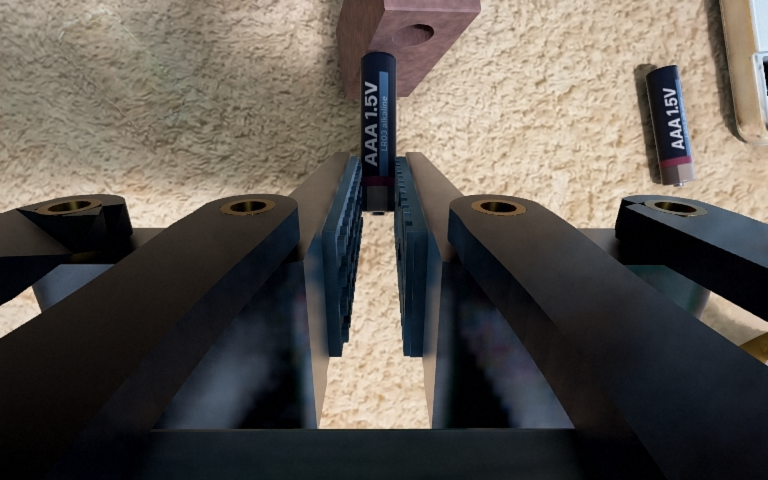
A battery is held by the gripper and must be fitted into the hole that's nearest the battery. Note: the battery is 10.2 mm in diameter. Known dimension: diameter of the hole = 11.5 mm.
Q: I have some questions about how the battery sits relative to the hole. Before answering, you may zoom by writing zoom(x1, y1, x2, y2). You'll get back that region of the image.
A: zoom(270, 0, 480, 210)
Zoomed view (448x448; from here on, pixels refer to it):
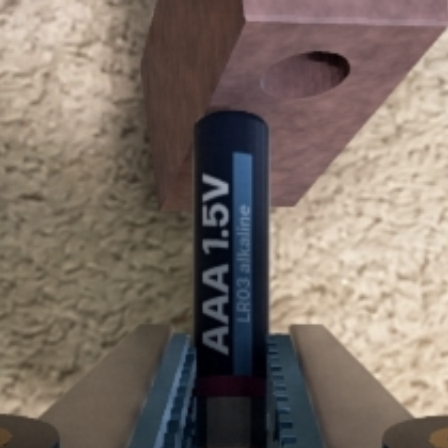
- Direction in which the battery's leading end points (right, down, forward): [0.00, -1.00, -0.01]
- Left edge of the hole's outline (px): (259, 84)
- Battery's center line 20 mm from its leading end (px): (231, 276)
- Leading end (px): (231, 124)
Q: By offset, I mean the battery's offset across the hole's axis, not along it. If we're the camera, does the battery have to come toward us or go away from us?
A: toward us
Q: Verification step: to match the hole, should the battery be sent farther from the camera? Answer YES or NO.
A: NO
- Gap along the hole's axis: 2.9 mm
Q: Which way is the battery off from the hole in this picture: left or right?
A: left
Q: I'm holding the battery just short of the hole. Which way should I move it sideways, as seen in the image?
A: Right.
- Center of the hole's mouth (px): (305, 76)
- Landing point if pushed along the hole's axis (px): (228, 103)
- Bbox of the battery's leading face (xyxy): [192, 106, 269, 141]
